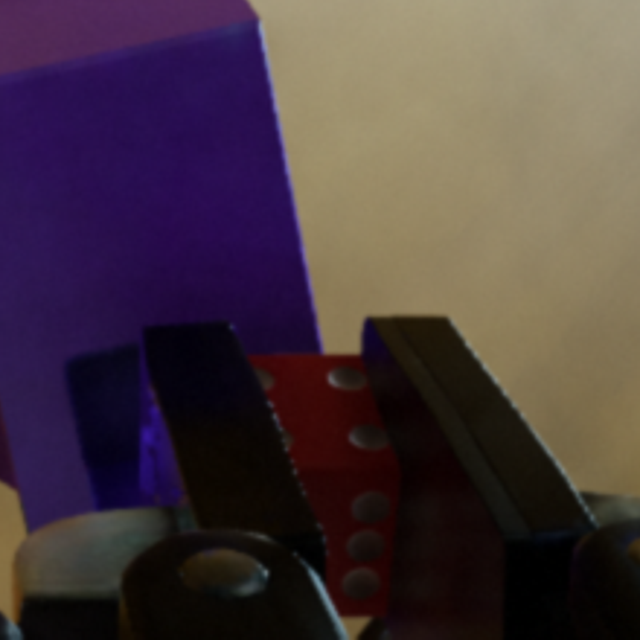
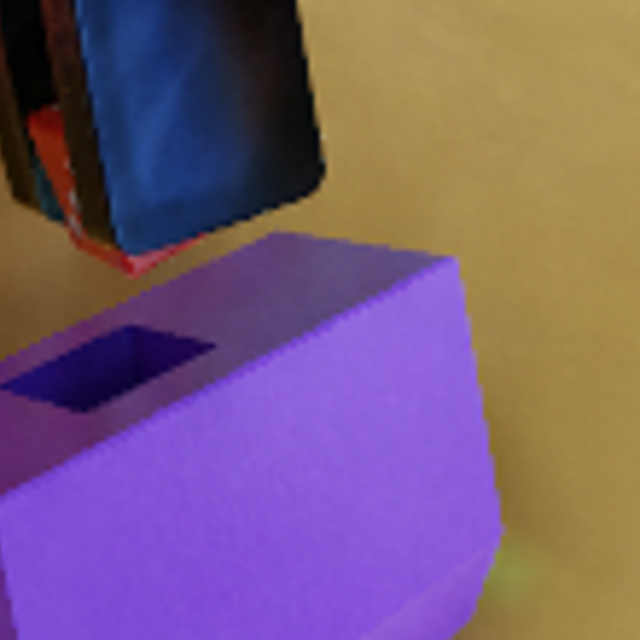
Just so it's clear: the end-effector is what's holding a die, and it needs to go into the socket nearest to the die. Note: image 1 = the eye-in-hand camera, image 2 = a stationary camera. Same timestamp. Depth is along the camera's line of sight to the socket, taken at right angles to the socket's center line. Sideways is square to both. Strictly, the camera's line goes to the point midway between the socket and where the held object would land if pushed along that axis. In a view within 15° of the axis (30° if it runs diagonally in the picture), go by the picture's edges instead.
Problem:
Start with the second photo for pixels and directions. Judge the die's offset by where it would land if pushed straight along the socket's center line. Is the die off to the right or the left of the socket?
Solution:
It's off to the right.

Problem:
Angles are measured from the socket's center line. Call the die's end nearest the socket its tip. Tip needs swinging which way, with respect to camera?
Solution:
Toward the camera.

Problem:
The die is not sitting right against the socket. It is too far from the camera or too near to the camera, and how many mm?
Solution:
Too near to the camera, by 4.9 mm.

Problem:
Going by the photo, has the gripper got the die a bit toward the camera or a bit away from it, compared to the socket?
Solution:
A bit toward the camera, 4.9 mm.

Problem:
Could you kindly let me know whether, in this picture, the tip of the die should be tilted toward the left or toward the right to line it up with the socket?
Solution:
The tip should be tilted toward the left.

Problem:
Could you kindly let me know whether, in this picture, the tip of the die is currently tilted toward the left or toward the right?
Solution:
The tip is tilted toward the right.

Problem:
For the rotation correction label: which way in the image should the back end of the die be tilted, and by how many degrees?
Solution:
Right, 11°

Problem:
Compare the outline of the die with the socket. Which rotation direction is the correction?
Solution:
Counterclockwise

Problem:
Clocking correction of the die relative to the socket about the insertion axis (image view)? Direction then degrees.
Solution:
CCW 13 deg
